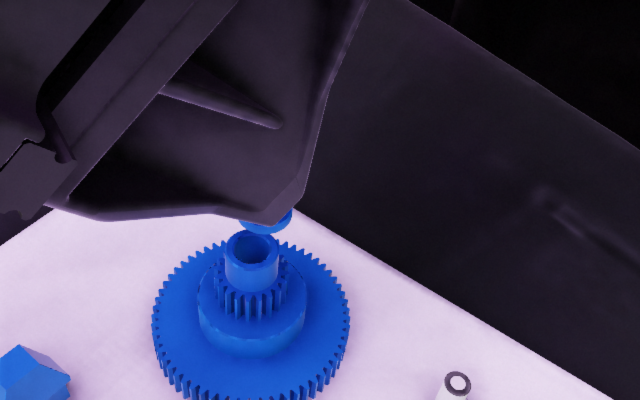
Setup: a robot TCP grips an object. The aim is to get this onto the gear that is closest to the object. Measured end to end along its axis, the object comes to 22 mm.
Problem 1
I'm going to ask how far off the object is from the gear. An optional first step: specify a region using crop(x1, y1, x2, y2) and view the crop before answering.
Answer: crop(200, 150, 350, 300)
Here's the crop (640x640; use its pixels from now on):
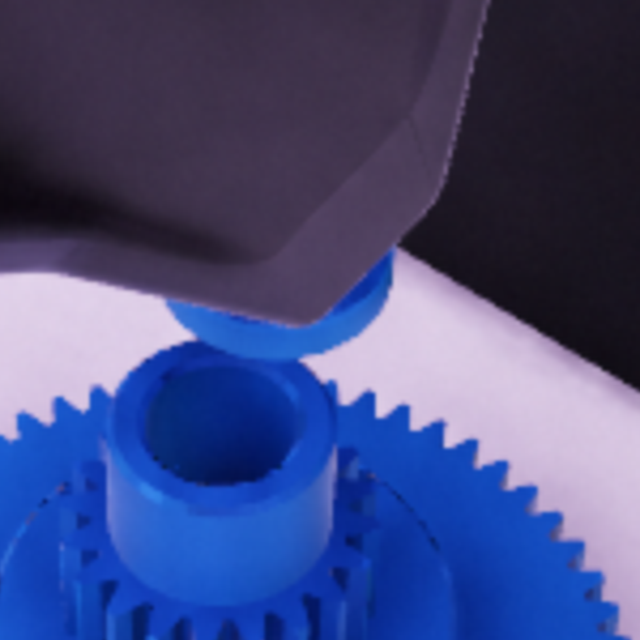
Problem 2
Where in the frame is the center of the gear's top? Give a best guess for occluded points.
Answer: [221, 419]
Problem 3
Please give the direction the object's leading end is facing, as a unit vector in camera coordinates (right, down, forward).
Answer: [-0.09, 0.67, 0.74]
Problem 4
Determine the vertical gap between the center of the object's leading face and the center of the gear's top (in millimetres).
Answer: 16 mm
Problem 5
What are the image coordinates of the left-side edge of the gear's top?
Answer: [103, 417]
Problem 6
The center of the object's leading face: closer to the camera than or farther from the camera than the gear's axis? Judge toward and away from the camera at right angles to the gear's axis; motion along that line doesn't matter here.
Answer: closer
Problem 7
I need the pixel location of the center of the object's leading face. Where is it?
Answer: [274, 273]
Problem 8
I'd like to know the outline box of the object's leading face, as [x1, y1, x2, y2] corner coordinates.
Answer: [155, 186, 392, 365]
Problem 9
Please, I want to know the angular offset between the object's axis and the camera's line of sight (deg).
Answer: 41°
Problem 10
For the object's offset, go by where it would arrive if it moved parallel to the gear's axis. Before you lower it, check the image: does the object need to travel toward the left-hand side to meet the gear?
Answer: Yes
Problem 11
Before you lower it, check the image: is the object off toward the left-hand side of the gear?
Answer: No
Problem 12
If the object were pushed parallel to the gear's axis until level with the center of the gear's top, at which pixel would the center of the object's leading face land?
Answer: [269, 434]
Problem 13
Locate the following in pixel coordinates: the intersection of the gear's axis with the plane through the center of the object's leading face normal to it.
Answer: [223, 258]
